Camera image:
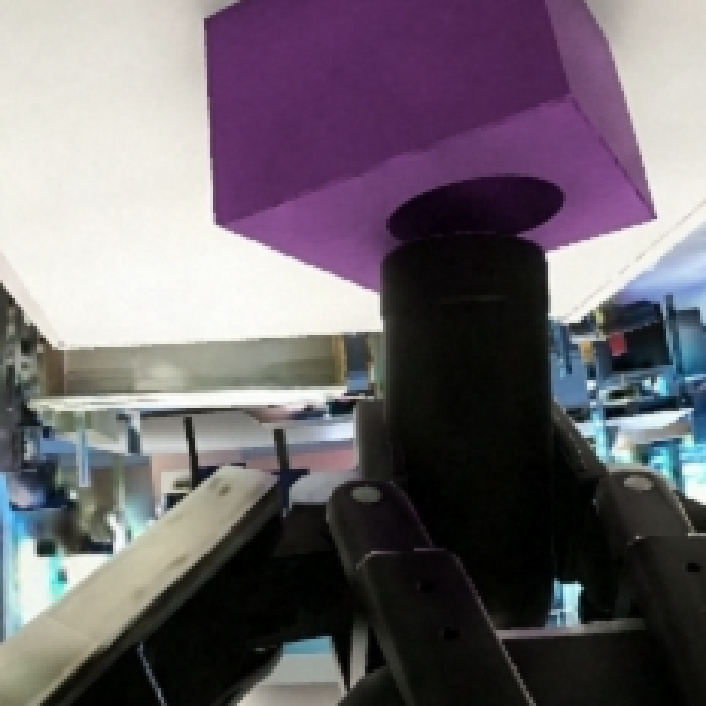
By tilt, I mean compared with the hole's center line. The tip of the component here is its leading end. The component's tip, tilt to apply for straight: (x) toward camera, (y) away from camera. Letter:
y
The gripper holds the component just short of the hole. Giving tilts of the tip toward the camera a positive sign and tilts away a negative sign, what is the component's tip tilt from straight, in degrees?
+4°
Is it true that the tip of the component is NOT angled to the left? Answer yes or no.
yes
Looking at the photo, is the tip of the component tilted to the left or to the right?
To the right.
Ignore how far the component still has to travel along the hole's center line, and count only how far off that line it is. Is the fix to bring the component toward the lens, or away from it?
Toward the lens, 10.2 mm.
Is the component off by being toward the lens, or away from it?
Away from the lens, 10.2 mm.
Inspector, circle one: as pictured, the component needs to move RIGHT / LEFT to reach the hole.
Right
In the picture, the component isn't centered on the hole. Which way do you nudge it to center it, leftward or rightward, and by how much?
Rightward, 3.6 mm
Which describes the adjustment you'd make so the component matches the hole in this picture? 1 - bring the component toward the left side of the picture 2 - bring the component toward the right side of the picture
2
